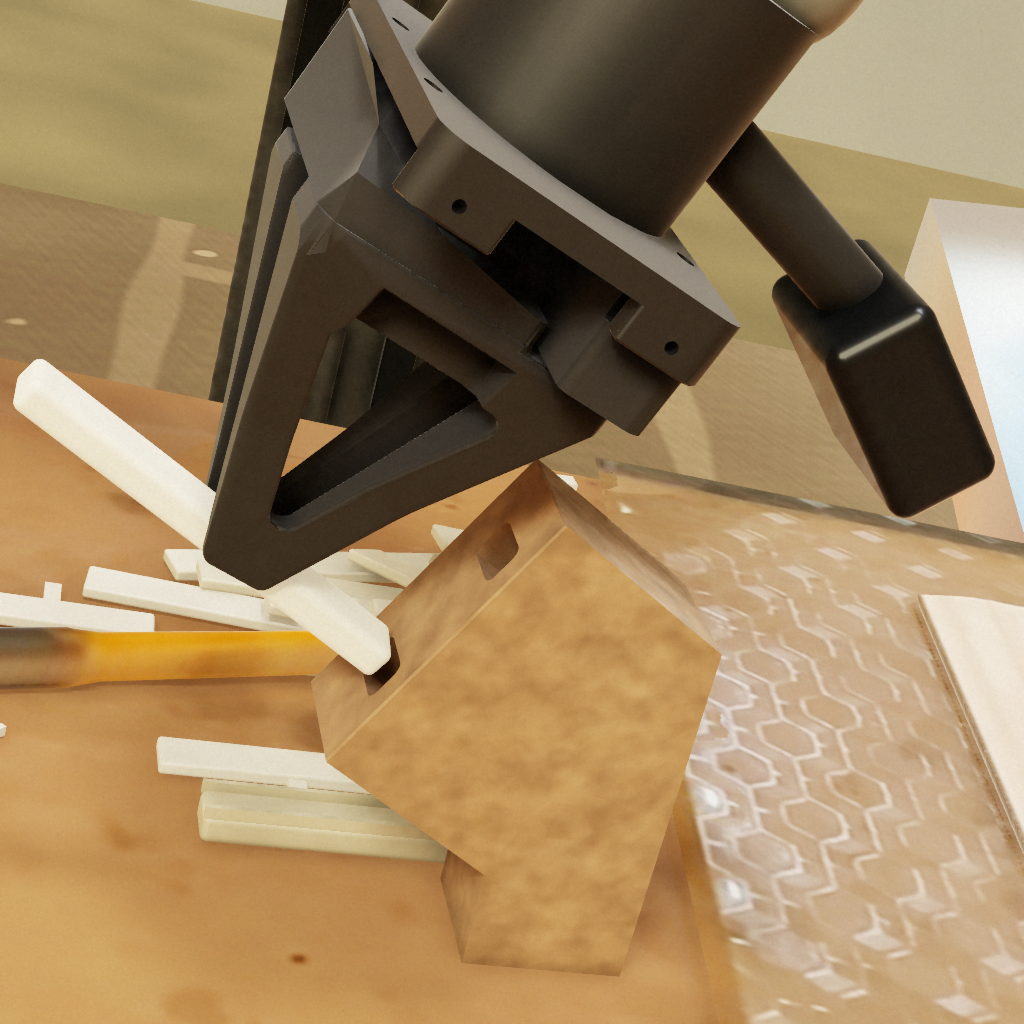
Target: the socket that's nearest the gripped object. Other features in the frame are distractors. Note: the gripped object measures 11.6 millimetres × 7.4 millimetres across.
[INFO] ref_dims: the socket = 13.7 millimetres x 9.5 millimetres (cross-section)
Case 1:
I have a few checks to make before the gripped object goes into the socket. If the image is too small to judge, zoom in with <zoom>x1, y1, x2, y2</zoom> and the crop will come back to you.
<zoom>260, 540, 430, 710</zoom>
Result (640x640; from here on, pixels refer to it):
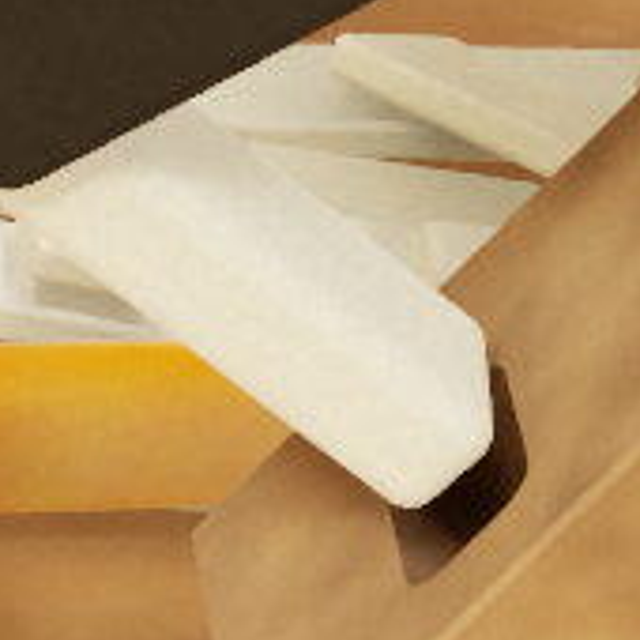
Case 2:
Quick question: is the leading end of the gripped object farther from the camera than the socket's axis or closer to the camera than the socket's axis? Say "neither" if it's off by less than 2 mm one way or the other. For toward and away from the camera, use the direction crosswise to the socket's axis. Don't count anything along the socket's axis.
neither
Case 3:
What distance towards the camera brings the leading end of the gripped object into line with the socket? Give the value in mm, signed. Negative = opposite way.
0.8
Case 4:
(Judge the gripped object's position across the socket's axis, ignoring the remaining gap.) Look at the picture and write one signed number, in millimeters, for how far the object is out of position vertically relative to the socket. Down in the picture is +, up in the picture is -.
-2.0 mm
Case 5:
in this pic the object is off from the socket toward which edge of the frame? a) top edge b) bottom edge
a
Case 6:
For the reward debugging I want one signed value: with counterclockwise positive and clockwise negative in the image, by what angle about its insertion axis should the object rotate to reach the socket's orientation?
6°
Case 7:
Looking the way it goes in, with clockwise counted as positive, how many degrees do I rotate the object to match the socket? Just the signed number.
-6
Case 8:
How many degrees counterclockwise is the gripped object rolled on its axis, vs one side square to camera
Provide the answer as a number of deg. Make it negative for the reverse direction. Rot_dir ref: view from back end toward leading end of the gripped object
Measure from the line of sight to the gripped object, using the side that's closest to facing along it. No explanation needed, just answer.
-25
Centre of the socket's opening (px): (455, 474)
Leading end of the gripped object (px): (454, 427)
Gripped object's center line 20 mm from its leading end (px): (184, 219)
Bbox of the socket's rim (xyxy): [380, 351, 533, 600]
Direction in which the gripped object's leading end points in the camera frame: [0.69, 0.58, 0.44]
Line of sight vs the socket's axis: 64°
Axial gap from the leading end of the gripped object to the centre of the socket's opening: 1.4 mm
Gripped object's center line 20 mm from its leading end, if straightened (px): (181, 220)
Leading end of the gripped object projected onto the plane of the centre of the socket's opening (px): (473, 441)
